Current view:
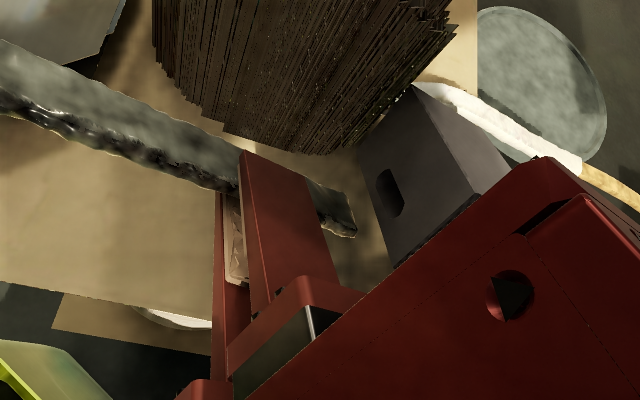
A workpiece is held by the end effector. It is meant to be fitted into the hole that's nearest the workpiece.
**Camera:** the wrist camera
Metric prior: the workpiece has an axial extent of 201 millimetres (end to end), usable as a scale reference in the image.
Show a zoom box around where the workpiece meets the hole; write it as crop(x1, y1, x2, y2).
crop(180, 60, 490, 370)
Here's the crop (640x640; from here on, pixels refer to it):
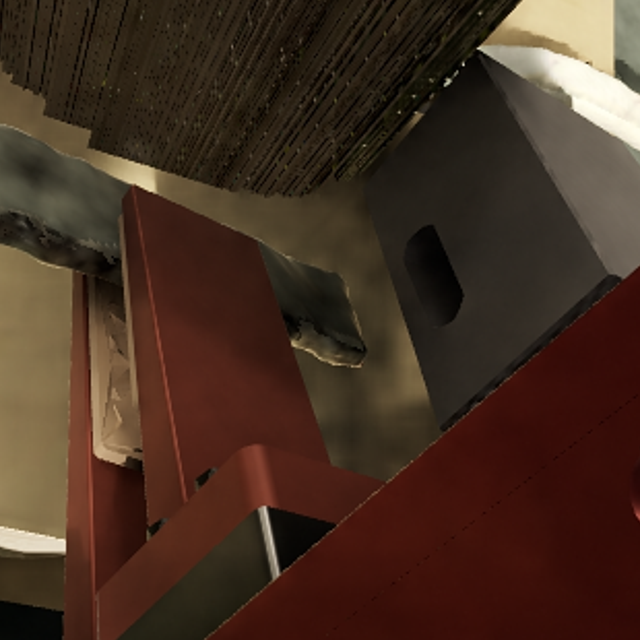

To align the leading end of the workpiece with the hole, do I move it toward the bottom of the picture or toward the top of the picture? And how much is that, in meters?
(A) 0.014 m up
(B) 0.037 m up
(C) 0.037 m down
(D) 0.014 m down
A

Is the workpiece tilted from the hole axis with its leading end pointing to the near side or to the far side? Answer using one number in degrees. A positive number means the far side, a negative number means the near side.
5.1

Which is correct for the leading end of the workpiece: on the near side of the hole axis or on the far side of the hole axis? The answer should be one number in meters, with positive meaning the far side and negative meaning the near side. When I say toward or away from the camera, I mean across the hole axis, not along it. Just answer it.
0.013

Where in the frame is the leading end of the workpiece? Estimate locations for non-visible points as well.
(351, 324)

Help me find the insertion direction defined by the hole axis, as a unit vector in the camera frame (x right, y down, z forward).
[0.82, 0.34, 0.46]

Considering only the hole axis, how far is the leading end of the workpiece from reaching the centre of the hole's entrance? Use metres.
0.003 m

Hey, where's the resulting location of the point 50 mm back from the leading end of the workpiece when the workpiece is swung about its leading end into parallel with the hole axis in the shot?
(106, 225)
